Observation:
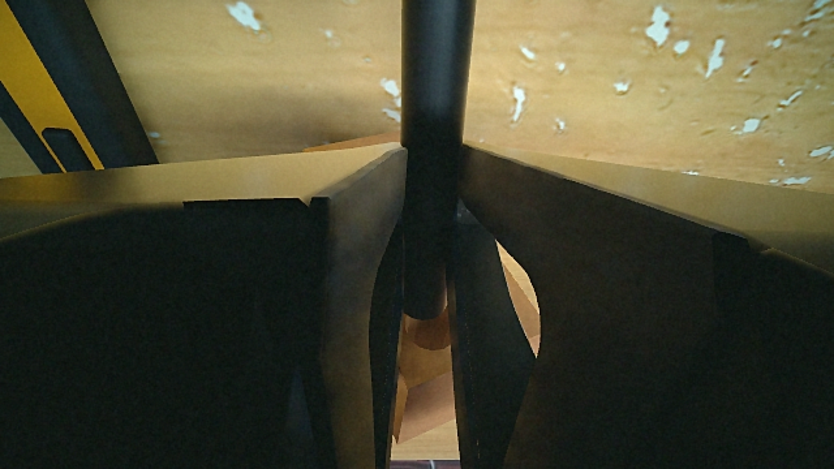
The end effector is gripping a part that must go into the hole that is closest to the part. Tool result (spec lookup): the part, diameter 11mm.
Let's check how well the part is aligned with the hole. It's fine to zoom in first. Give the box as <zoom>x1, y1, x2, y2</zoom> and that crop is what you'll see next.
<zoom>280, 140, 510, 370</zoom>
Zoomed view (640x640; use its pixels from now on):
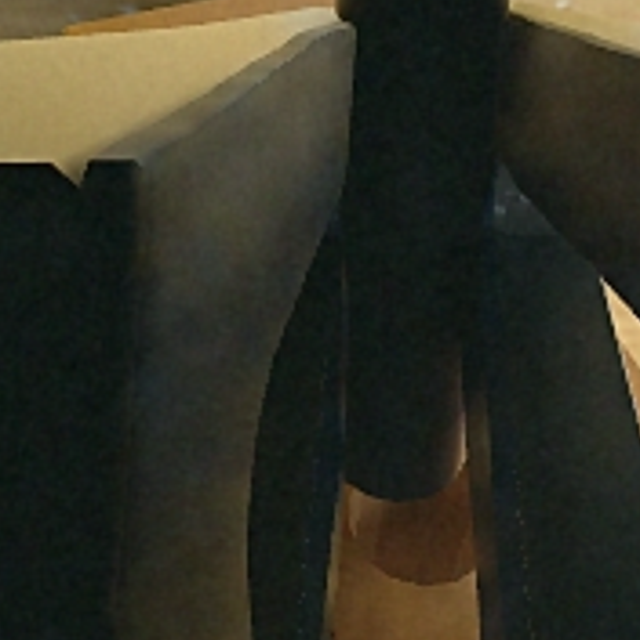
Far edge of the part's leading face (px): (409, 417)
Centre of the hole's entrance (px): (423, 516)
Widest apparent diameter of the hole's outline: 150 px
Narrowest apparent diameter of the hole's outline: 131 px
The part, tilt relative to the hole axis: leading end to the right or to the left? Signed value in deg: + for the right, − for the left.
6
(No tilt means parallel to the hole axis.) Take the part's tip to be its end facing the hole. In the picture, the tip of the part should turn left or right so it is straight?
left
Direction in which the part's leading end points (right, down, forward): [-0.03, 0.81, 0.59]
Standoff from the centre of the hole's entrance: 5.4 mm
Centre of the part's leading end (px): (397, 462)
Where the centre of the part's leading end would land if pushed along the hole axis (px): (391, 495)
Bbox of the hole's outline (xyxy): [349, 452, 497, 585]
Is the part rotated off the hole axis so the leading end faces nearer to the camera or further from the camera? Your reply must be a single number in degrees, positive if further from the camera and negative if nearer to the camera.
-12
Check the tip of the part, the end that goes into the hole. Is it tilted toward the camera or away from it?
Toward the camera
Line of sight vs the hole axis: 30 deg
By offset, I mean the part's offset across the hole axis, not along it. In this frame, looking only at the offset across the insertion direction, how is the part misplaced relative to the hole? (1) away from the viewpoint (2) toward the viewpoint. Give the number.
1
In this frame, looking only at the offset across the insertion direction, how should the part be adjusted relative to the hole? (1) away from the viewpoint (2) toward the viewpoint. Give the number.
2
